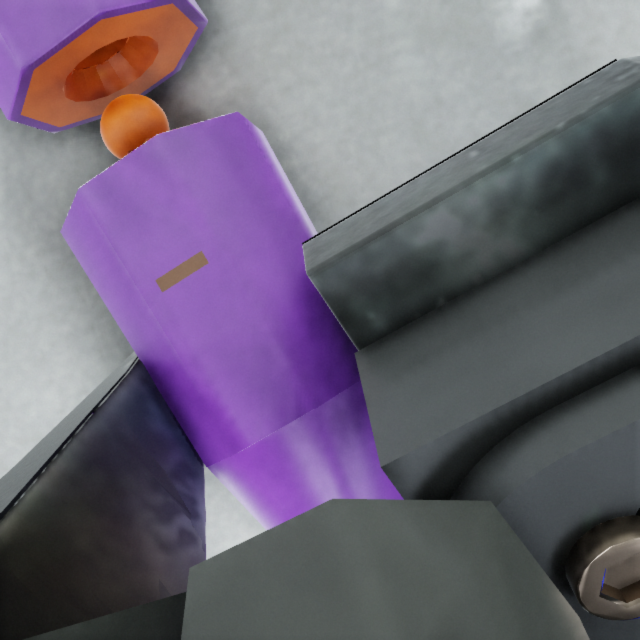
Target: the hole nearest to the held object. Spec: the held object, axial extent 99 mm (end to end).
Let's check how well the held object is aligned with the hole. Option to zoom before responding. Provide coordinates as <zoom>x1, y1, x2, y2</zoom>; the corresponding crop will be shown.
<zoom>0, 0, 350, 350</zoom>
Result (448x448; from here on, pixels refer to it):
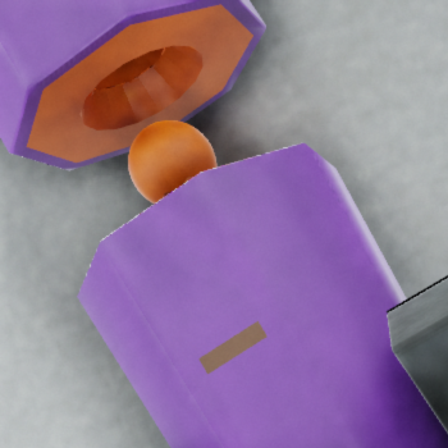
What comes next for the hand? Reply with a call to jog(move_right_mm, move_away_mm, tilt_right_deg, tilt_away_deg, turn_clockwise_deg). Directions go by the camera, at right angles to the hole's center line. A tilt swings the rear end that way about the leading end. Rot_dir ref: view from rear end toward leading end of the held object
jog(1.7, -0.3, 2, 4, 0)
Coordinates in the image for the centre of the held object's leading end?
(151, 128)
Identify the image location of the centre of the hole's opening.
(142, 88)
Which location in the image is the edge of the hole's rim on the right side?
(199, 55)
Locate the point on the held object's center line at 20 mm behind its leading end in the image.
(229, 262)
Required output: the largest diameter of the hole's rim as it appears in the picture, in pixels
131
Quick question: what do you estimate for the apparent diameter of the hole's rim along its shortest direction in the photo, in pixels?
55
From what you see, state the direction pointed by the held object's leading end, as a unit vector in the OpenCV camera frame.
[-0.50, -0.86, 0.05]
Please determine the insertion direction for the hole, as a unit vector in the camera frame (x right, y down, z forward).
[-0.52, -0.85, -0.02]
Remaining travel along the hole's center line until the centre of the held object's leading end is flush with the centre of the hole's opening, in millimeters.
4.9 mm
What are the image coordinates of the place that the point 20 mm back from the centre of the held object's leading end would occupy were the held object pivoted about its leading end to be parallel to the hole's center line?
(234, 262)
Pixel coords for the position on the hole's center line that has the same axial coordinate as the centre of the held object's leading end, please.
(163, 121)
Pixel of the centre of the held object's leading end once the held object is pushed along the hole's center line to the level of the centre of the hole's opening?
(131, 96)
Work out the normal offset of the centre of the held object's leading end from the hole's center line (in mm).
1.7
